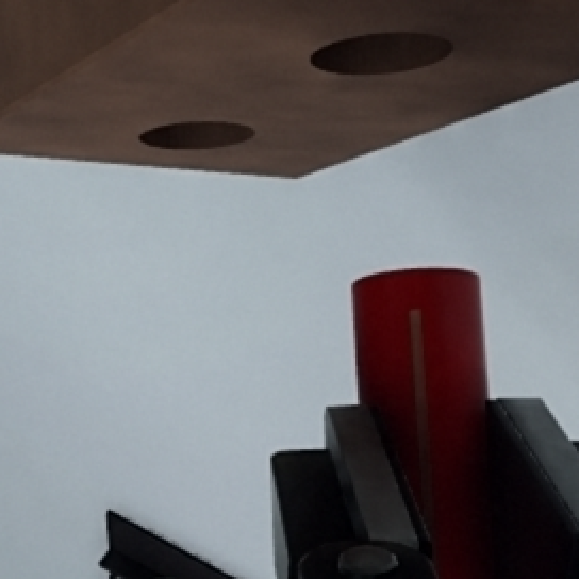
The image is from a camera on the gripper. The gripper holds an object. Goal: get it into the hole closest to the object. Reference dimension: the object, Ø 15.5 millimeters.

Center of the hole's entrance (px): (380, 54)
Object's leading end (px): (415, 279)
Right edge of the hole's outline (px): (454, 48)
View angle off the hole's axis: 74°
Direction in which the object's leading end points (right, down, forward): [-0.03, -0.98, 0.17]
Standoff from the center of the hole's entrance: 25.2 mm
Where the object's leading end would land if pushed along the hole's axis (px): (402, 76)
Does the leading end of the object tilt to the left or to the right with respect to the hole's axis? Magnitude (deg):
0°
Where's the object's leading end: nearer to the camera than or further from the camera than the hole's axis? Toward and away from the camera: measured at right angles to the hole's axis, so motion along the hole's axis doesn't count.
Further
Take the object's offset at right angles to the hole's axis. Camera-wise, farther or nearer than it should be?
Farther
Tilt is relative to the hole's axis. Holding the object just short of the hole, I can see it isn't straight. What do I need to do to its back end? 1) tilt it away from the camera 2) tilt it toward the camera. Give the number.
1
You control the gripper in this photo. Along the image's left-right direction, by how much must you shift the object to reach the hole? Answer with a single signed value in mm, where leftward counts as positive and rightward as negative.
+2.4 mm
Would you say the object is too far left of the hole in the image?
No
